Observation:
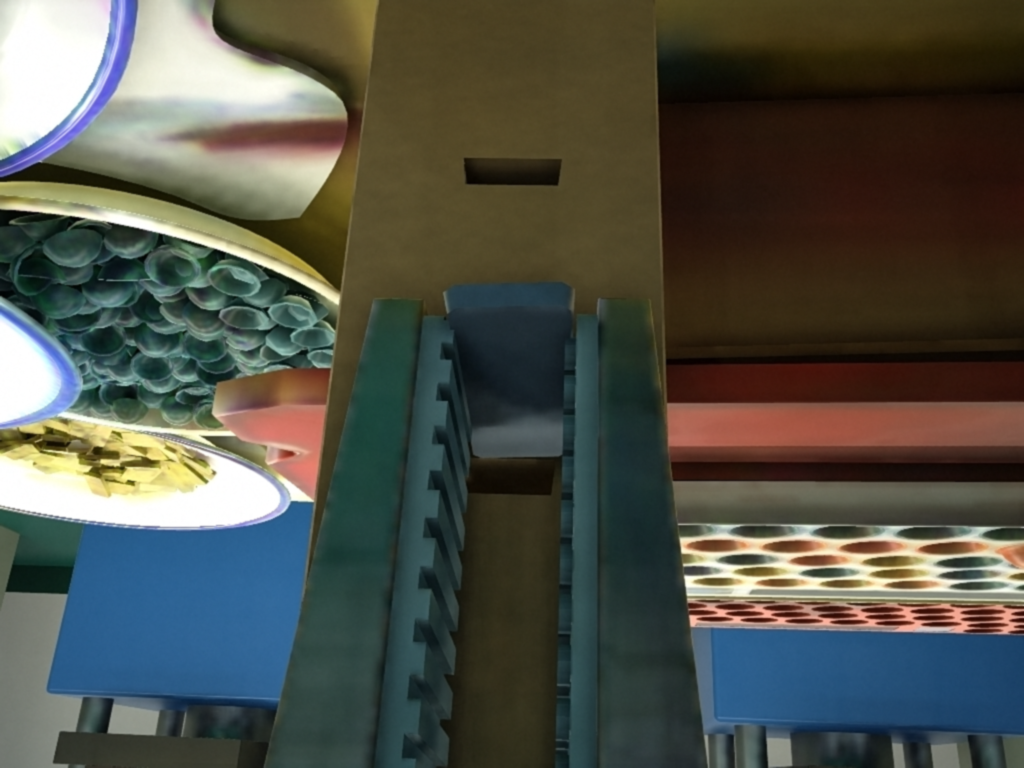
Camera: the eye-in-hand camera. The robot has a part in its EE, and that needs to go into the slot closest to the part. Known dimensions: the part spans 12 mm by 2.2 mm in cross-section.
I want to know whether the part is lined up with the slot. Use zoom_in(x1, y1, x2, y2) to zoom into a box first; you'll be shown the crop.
zoom_in(350, 250, 690, 590)
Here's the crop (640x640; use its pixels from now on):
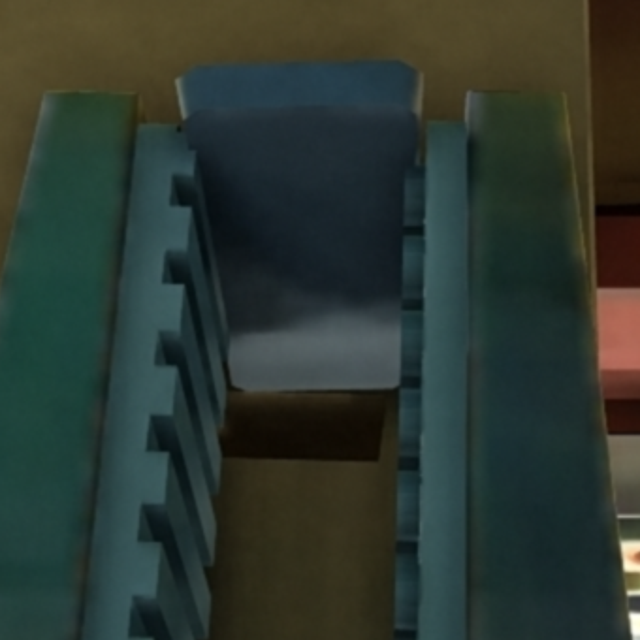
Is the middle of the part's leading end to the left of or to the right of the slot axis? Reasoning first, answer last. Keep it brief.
Leading end at (319, 376), slot at (278, 425)
Gap along the axis ≈ 4.7 mm
Pushed straight in, it lands at (321, 399)
Its miss has a component of 45.5 px right
Scale that way ≈ 14.87 px/mm
Offset = 45.5 / 14.87 = 3.1 mm
So: Right
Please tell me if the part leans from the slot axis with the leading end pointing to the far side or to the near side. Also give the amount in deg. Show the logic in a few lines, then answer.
If it were straight, the part would be seen about 19° from end-on
It's seen about 24° from end-on
Its tail end leans 24 - 19 = 5° to the far side, so its leading end points to the near side
So: Near side, 5°
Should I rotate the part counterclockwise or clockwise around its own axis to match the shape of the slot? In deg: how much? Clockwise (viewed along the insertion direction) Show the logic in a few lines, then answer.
Across its leading end, its midline runs from (229, 378) to (410, 375)
Matched to the slot, that would run from (229, 374) to (410, 379)
So it's rolled about 3° counterclockwise
So: Clockwise, 3°
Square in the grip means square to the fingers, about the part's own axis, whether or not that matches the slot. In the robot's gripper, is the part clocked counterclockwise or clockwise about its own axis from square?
Counterclockwise
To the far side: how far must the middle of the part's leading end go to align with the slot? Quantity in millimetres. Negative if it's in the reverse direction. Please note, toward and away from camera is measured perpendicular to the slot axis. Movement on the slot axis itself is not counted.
-1.5
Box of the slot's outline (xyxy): [173, 389, 385, 461]
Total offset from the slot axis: 3.4 mm
